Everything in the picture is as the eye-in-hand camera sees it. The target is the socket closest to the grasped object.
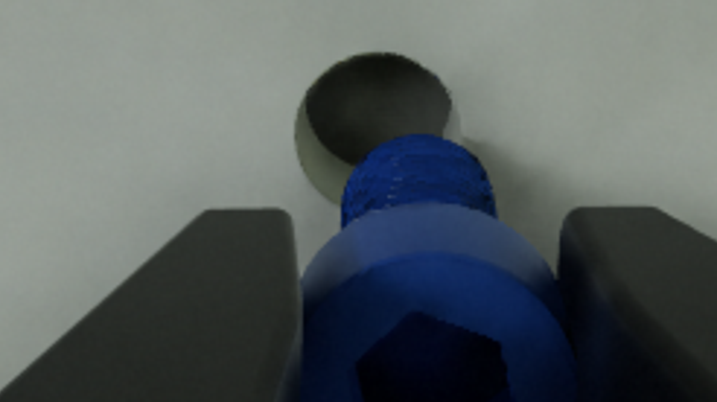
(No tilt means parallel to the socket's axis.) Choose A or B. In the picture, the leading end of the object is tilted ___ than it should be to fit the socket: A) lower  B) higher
B

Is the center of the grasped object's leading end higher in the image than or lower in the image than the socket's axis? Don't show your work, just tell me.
Lower

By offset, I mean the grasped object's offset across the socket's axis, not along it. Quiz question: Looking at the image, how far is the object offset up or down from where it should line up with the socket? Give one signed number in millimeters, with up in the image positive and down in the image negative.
-3.3 mm

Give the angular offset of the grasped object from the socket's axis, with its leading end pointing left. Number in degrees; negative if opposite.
0
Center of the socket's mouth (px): (377, 134)
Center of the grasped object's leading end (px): (417, 203)
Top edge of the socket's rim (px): (378, 53)
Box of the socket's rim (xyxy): [297, 54, 458, 214]
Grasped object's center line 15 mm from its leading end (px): (424, 294)
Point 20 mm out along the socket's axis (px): (377, 203)

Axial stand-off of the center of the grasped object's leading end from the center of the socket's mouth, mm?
Can't tell exactly when looking along the axis: probably 0 to 13 mm. A side view would help.
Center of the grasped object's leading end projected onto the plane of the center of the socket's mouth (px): (416, 193)
